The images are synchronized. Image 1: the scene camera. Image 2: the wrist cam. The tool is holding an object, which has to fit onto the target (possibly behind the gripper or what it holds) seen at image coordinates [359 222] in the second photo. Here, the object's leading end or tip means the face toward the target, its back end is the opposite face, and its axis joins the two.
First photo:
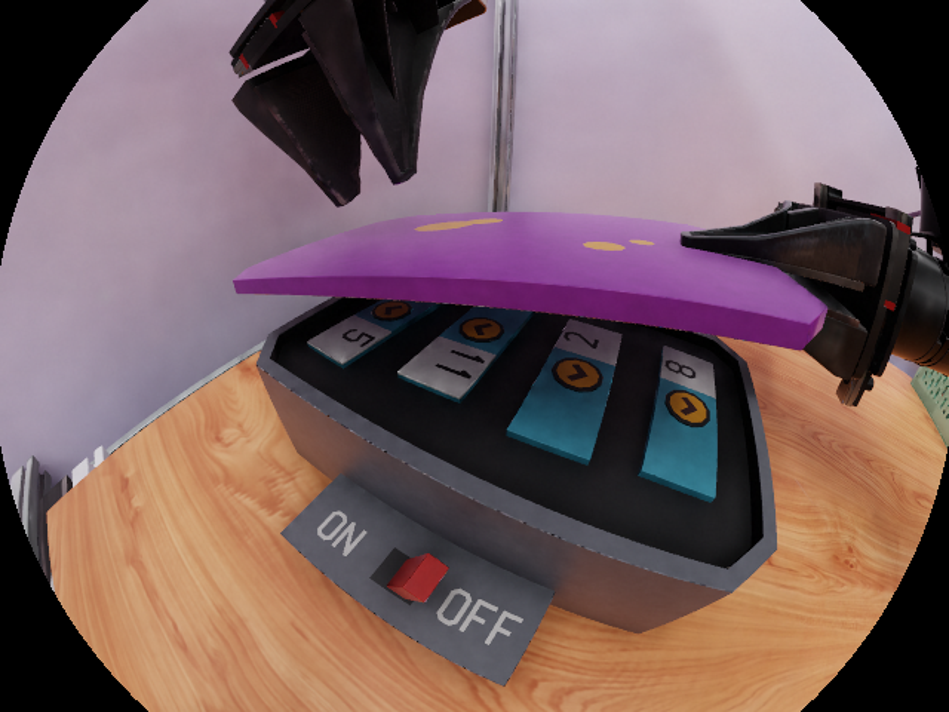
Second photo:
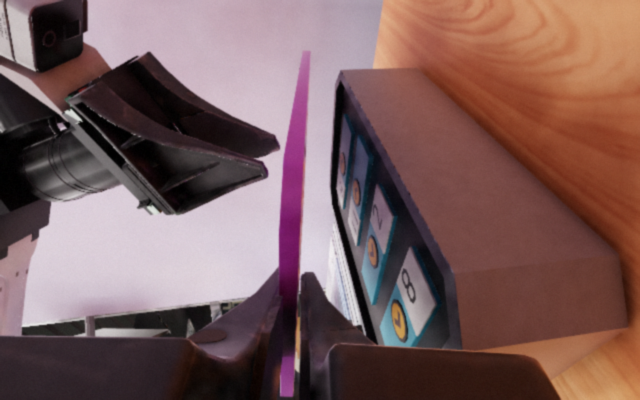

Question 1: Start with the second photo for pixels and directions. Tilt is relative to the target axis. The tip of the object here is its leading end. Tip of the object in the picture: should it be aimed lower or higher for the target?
higher
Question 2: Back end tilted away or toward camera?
away
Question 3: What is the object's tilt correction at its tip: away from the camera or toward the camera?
The tip needs 4.2° away from the camera.
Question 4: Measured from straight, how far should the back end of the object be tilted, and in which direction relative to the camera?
4.2°, toward the camera
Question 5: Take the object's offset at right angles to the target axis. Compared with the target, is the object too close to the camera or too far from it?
Too far
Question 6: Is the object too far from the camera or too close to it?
Too far from the camera, by 4.0 mm.
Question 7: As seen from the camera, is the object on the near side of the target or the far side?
far
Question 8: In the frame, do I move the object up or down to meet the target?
down
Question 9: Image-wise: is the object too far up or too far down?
Too far up
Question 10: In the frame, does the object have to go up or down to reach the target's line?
It has to go down in the frame.
